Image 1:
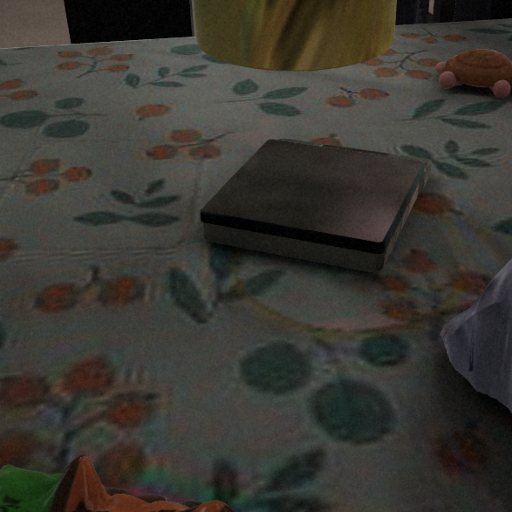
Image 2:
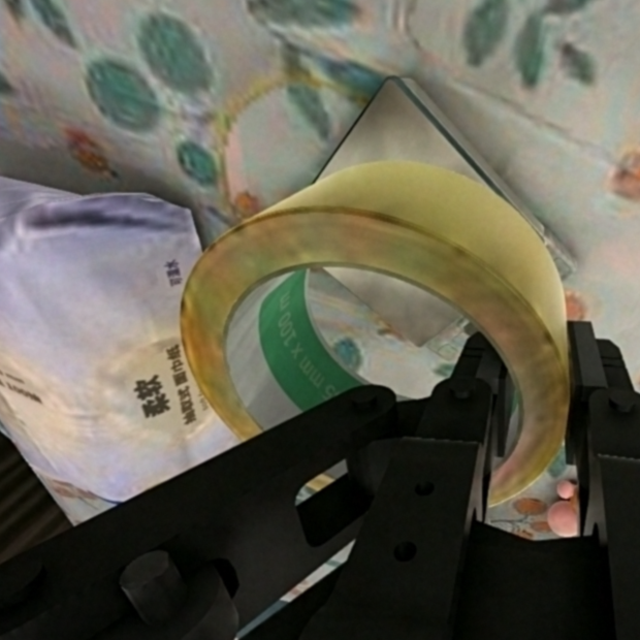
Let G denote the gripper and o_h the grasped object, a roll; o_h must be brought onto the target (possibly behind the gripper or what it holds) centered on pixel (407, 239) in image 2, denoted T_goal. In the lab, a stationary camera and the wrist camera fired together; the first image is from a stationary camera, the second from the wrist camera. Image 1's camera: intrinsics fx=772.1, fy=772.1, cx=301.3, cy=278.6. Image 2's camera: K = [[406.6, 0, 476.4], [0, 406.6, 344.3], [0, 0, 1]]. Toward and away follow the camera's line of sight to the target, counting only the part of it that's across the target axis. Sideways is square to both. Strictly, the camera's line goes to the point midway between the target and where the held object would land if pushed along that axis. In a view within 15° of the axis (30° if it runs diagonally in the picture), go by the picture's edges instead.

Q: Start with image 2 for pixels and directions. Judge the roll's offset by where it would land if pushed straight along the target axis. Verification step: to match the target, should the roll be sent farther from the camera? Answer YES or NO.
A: YES
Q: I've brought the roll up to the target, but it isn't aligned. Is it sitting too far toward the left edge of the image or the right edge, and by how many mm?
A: The right edge, 19 mm
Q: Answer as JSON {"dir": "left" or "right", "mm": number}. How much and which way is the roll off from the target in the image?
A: {"dir": "right", "mm": 19}
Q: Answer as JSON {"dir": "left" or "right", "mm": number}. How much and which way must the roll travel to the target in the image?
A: {"dir": "left", "mm": 19}
